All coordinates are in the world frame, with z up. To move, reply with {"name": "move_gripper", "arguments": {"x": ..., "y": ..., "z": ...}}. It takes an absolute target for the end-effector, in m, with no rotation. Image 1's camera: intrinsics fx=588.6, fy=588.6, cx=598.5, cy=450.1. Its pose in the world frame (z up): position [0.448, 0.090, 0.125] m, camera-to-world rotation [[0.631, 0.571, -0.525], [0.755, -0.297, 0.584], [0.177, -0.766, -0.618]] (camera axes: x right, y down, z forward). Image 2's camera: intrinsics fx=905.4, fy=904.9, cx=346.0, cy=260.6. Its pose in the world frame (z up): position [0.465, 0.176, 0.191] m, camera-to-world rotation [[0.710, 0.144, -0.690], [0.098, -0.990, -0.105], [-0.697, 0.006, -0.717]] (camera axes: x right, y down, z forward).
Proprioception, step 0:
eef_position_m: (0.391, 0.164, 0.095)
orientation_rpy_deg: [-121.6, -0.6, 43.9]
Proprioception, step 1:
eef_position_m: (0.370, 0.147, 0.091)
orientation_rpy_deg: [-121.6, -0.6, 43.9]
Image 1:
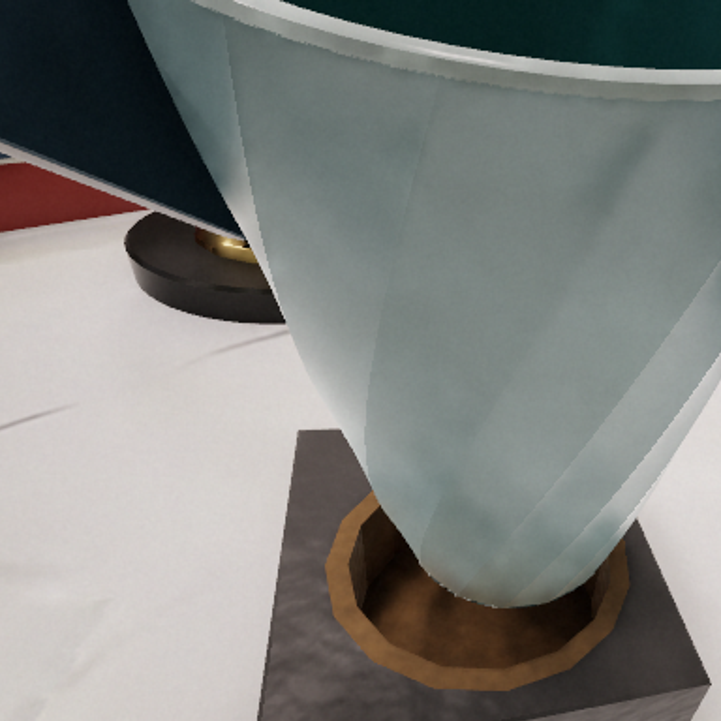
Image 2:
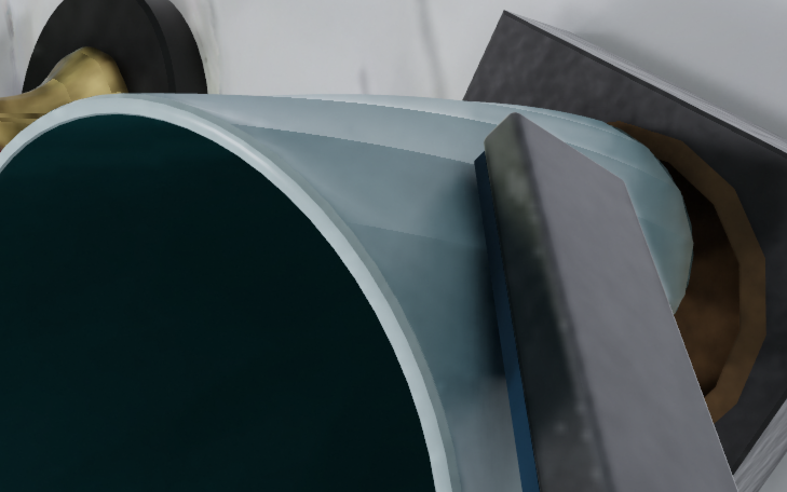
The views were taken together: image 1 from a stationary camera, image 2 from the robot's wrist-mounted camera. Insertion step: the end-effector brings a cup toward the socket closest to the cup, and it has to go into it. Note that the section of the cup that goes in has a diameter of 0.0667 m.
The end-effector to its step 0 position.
{"name": "move_gripper", "arguments": {"x": 0.391, "y": 0.164, "z": 0.095}}
